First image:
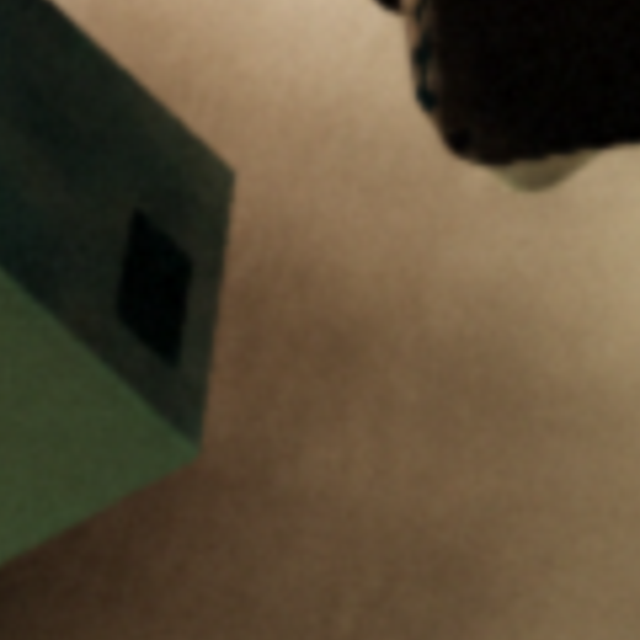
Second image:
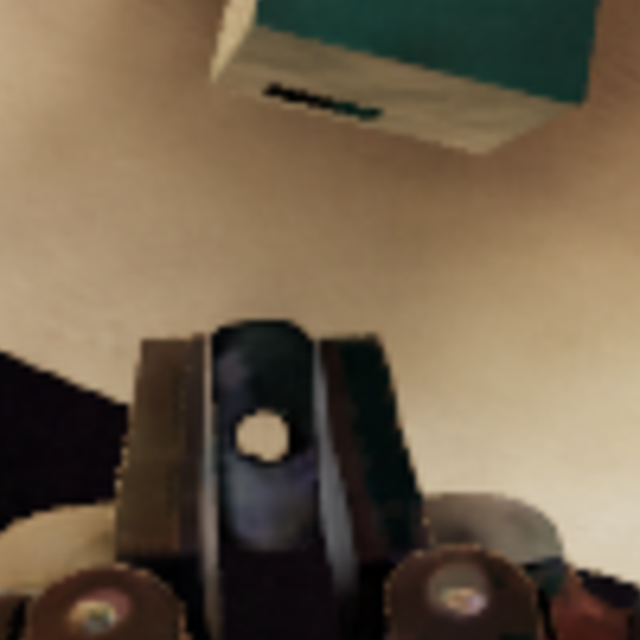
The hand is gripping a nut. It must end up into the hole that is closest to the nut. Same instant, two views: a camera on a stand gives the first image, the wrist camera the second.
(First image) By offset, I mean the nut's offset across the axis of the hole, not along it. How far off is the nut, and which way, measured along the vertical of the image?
3.2 mm toward the bottom

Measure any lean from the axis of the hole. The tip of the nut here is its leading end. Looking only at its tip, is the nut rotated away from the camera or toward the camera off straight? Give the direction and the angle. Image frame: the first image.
Toward the camera, 12°

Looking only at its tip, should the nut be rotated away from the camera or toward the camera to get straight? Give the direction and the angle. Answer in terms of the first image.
Away from the camera, 12°

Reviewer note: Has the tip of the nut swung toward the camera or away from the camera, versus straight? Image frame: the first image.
The tip has swung 12° toward the camera.

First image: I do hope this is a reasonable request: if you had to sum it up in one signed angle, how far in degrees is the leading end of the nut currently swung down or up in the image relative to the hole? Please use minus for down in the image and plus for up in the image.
-8°

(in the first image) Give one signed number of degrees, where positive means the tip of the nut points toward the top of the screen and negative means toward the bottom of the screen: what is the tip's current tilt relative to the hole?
-8
